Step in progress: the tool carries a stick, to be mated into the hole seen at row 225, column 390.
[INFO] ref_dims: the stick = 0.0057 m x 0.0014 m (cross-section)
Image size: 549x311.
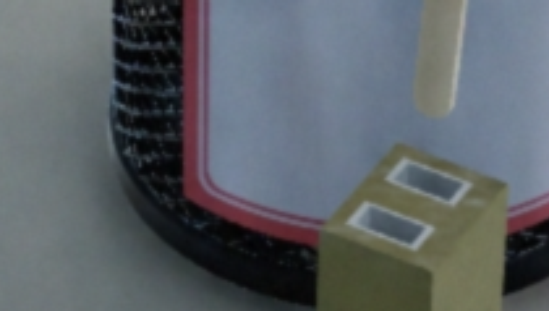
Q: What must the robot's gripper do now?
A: Swing the stick's back end 3 deg left and 7 deg closer to the camera, pivoting on its lower end. Move the stick 4.9 mm left and 13.0 mm closer to the camera. Then push it straight in.
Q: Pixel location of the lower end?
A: [431, 116]
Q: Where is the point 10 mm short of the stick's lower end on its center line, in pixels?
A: [439, 52]
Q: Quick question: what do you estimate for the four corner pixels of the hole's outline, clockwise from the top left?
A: [370, 205], [426, 227], [410, 245], [354, 223]
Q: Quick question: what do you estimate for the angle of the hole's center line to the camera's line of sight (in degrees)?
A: 50
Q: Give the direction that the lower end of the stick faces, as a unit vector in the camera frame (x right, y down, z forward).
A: [-0.09, 0.79, 0.61]
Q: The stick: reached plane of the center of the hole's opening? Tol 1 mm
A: no
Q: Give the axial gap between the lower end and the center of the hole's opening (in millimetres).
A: 8.6
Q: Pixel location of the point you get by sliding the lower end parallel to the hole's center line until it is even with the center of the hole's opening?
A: [429, 165]
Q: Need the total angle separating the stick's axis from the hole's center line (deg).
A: 8
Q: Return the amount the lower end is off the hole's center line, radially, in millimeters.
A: 13.9
